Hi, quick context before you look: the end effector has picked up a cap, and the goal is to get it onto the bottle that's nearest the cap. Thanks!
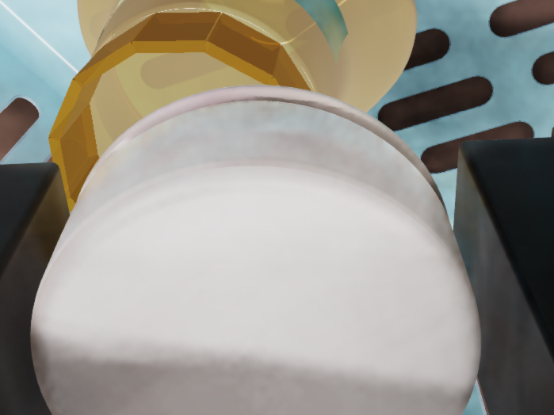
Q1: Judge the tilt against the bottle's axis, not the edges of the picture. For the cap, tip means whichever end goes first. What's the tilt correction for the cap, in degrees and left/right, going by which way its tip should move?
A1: 3.8° right
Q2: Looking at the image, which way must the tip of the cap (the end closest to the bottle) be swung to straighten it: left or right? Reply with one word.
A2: right
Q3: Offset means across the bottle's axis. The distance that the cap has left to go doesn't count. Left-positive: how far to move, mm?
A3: 11.6 mm
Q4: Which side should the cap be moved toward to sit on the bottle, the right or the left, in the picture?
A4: left
